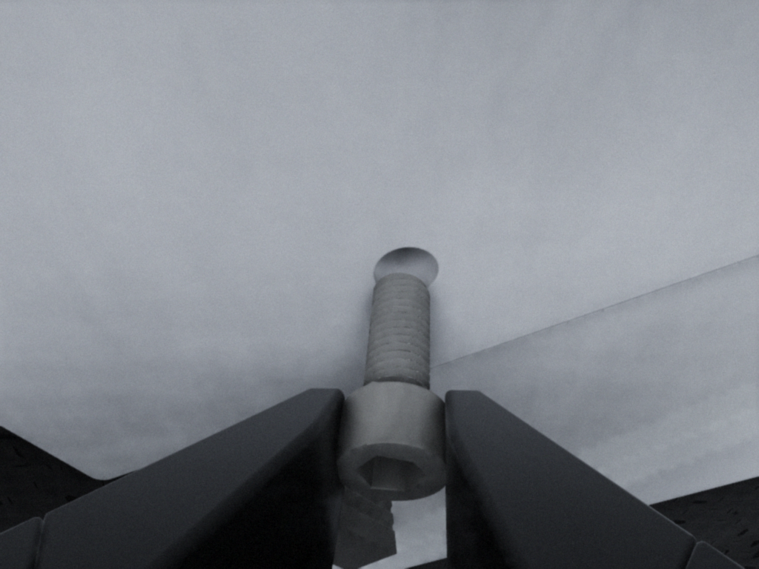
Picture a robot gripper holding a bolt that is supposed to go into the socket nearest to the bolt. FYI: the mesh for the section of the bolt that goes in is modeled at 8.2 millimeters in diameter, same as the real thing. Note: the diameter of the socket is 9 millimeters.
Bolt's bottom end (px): (401, 293)
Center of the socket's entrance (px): (406, 273)
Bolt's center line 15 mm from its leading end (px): (397, 377)
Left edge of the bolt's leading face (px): (373, 295)
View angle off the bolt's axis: 44°
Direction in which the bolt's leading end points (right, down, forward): [0.07, -0.69, 0.72]
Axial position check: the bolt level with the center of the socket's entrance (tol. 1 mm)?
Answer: Yes
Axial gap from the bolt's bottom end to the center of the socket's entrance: 1 mm
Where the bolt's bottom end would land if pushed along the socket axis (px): (401, 290)
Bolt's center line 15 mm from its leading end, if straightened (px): (414, 377)
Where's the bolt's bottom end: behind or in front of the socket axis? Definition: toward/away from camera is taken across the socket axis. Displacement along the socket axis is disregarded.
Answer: Behind
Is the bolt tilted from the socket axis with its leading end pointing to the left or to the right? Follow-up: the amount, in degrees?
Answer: 8° right
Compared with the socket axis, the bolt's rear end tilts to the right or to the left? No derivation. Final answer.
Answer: Left
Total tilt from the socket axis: 8°
